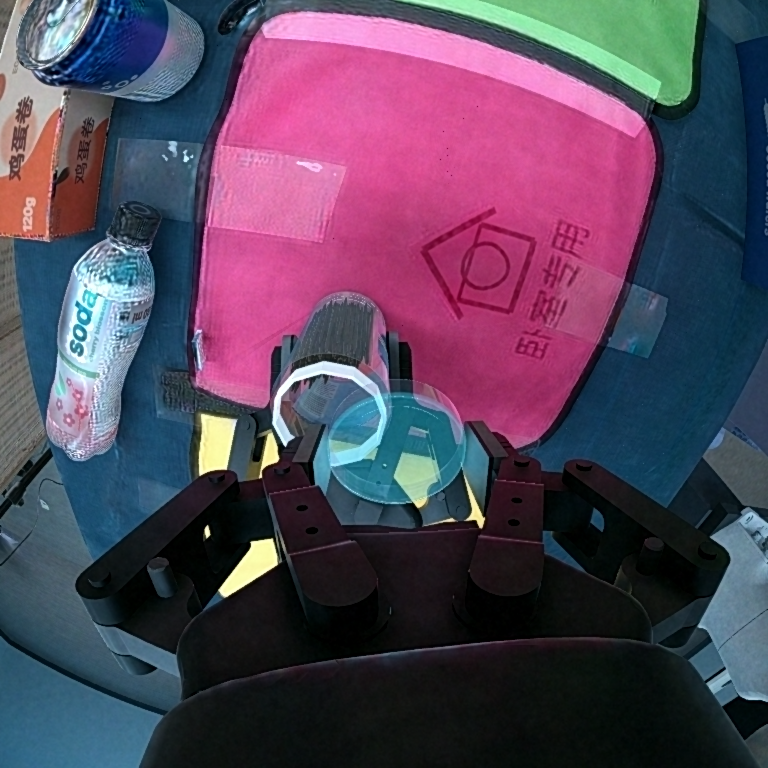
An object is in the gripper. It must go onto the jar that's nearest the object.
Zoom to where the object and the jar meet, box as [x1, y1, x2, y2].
[190, 260, 590, 660]
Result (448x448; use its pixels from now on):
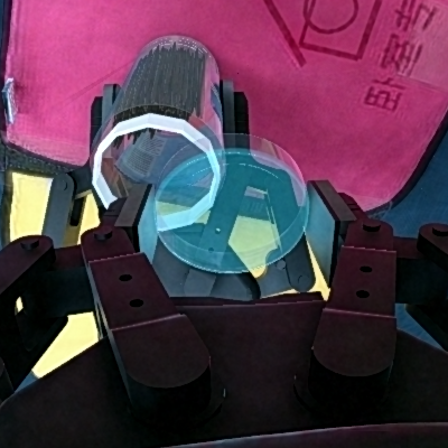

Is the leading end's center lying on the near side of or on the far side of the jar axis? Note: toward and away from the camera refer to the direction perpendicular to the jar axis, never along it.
Far side

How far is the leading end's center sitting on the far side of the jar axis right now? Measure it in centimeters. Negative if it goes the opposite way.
0.14

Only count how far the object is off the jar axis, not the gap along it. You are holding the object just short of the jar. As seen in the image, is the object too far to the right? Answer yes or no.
Yes
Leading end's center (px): (230, 198)
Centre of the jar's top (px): (154, 181)
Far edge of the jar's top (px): (154, 231)
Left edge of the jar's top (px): (91, 177)
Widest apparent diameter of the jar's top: 127 px
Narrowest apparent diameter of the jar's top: 105 px
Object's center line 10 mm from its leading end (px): (231, 215)
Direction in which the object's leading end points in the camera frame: [-0.02, -0.48, 0.88]
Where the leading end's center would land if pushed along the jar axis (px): (230, 189)
